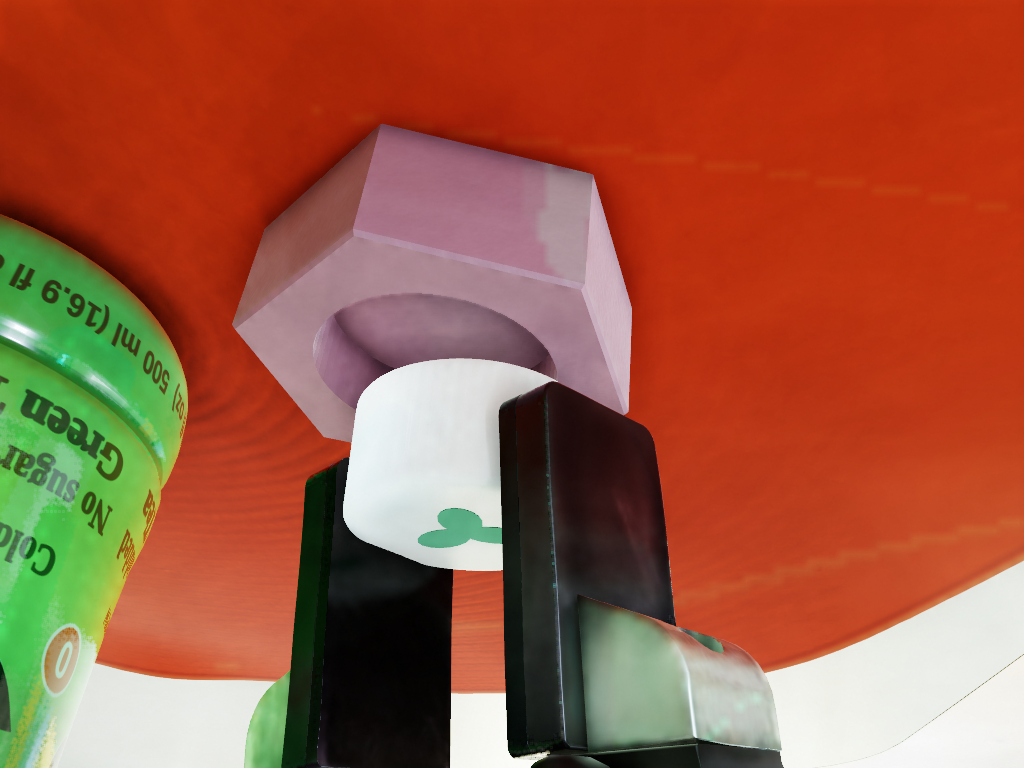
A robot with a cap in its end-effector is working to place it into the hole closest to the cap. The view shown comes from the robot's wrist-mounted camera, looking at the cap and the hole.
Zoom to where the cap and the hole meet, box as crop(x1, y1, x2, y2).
crop(70, 138, 700, 768)
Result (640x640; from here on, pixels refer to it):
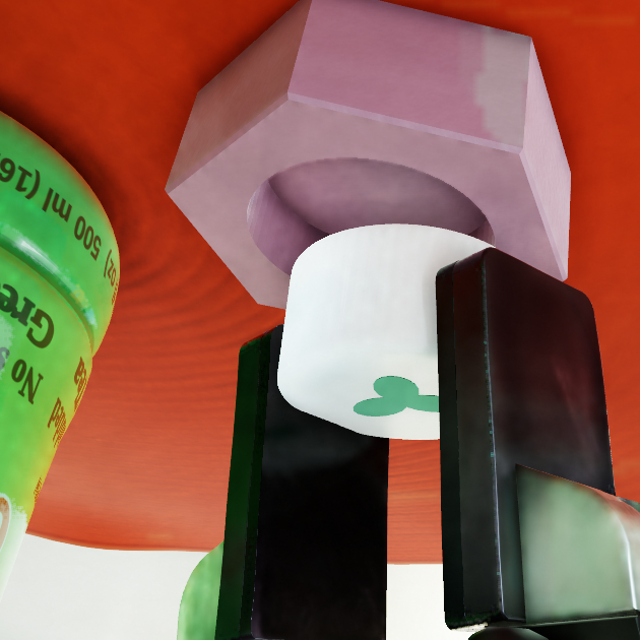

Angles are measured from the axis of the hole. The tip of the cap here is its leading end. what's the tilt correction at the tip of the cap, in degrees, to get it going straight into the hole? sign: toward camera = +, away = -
-4°

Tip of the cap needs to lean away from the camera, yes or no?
Yes

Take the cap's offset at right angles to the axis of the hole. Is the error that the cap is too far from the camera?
Yes

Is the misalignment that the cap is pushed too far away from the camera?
Yes

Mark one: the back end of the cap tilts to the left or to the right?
right
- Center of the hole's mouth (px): [371, 239]
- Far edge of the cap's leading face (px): [399, 332]
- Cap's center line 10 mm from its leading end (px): [404, 353]
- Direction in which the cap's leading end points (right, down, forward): [0.05, -0.86, 0.50]
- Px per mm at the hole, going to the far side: 4.4
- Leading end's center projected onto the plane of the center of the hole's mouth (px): [414, 258]
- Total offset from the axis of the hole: 7 mm
